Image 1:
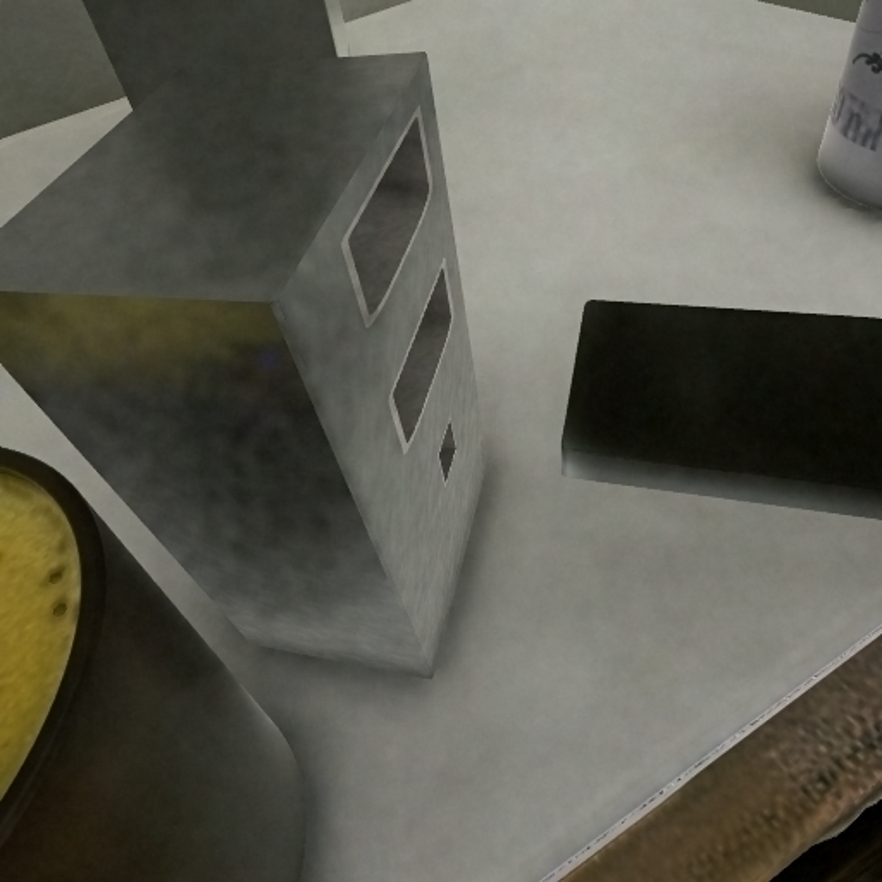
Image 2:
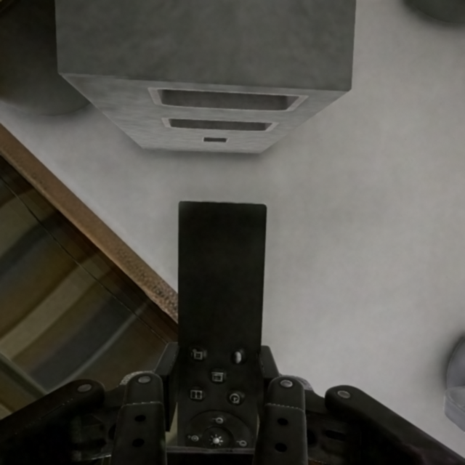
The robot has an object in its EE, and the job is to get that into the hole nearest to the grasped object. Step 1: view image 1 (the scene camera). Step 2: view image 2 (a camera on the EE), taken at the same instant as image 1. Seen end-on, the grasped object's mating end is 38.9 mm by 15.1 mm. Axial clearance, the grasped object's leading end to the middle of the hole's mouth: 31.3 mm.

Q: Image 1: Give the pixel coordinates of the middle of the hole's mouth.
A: [426, 354]

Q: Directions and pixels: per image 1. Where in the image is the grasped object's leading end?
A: [572, 388]

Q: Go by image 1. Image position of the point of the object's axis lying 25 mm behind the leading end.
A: [691, 400]

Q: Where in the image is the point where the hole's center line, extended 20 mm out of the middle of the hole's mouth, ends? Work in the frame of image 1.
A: [516, 359]

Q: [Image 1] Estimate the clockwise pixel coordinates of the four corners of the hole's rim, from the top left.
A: [442, 266], [452, 323], [408, 449], [392, 394]

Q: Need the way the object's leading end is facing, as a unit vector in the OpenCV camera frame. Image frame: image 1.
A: [-0.96, -0.13, 0.24]

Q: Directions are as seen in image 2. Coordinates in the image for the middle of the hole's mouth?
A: [219, 125]

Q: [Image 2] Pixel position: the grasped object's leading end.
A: [224, 201]

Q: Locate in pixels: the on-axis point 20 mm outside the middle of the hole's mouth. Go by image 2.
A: [219, 174]

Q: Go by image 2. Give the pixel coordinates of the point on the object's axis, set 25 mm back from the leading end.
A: [222, 255]

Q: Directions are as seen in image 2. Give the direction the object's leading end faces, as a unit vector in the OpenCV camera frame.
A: [0.03, -0.99, -0.14]

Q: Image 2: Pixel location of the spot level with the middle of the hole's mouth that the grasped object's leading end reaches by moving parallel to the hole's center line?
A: [225, 130]

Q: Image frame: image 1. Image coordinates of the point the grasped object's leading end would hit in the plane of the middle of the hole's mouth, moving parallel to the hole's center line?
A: [436, 378]

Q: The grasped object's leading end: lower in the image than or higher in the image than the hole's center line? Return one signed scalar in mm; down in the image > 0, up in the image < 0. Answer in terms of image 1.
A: 5.3

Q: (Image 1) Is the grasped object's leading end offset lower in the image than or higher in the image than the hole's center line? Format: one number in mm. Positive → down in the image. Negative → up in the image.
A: 5.3

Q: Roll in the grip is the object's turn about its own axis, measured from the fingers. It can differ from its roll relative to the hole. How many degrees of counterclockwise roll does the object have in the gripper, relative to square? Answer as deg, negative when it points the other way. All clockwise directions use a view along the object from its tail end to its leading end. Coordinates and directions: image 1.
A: 6

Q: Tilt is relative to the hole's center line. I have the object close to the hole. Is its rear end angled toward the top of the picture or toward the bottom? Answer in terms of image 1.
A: Bottom

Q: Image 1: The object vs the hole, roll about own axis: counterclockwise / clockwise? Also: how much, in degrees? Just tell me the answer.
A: 11° counterclockwise

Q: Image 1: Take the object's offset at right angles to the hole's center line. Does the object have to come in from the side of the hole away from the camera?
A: Yes

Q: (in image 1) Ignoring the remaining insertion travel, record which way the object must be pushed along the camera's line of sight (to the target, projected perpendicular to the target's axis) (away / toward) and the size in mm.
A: Toward, 9.6 mm

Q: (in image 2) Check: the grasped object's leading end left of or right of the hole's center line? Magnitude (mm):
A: 2.3 mm right

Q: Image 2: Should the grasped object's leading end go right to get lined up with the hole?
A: no

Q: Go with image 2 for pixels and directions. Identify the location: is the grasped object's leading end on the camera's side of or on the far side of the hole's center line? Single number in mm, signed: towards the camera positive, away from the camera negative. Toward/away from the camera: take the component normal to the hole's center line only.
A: -10.7
